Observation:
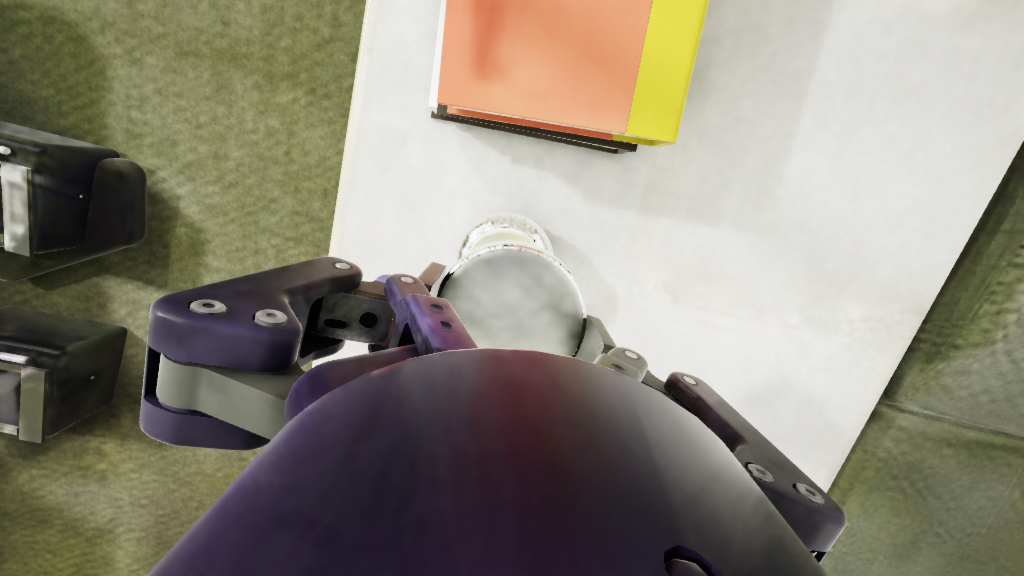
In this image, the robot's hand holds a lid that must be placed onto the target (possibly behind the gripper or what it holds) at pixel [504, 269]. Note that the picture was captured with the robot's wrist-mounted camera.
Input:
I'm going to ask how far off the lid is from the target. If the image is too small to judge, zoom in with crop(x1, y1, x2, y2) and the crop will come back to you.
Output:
crop(370, 140, 650, 420)
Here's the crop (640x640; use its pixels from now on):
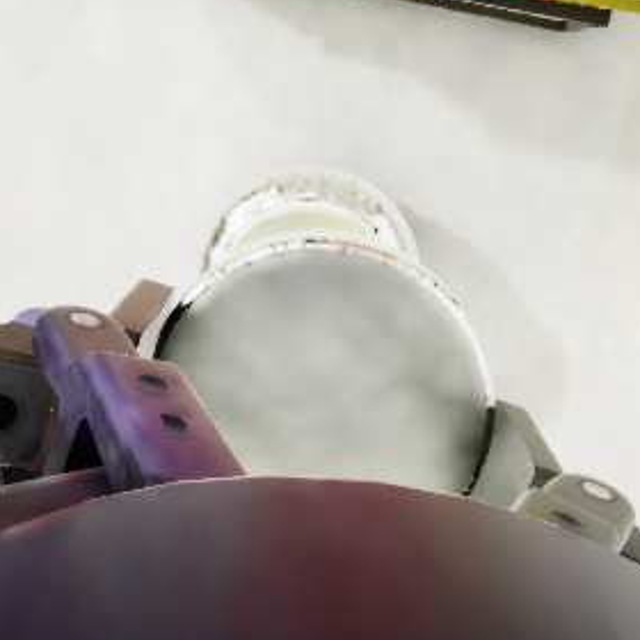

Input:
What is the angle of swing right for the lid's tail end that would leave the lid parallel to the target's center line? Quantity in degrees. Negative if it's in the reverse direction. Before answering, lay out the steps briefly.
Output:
Leading end at [318, 394]
10 mm back along its center line: [318, 411]
If it were straight, that would be at [318, 412]
The difference has a component of 0.4 px left
At about 5.54 px/mm, that's 0.4 / 5.54 = 0.1 mm
Its tail end leans asin(0.1 / 10) = 1° that way, so its leading end points right
Answer: +1

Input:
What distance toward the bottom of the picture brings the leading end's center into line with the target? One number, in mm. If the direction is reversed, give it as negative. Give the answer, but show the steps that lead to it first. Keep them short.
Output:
Leading end at [318, 394], target at [307, 297]
Gap along the axis ≈ 137.3 mm
Pushed straight on, it lands at [318, 260]
Its miss has a component of 36.8 px toward the top of the picture
Scale that way ≈ 2.95 px/mm
Offset = 36.8 / 2.95 = 12.5 mm
Answer: +12.5

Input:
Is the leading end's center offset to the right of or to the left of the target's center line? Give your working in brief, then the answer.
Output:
Leading end at [318, 394], target at [307, 297]
Gap along the axis ≈ 137.3 mm
Pushed straight on, it lands at [318, 260]
Its miss has a component of 10.9 px right
Scale that way ≈ 3.01 px/mm
Offset = 10.9 / 3.01 = 3.6 mm
Answer: right

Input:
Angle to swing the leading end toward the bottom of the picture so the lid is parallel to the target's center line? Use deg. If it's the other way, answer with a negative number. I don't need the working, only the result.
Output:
-1

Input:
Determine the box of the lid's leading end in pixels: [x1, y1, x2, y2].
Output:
[153, 229, 484, 545]

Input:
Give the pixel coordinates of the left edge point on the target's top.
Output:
[214, 297]

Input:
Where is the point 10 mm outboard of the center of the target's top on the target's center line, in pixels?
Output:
[307, 303]

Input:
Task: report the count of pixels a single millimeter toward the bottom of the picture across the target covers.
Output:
2.9

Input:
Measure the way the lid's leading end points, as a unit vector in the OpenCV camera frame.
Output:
[0.00, -0.25, 0.97]

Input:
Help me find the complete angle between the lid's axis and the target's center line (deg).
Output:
1
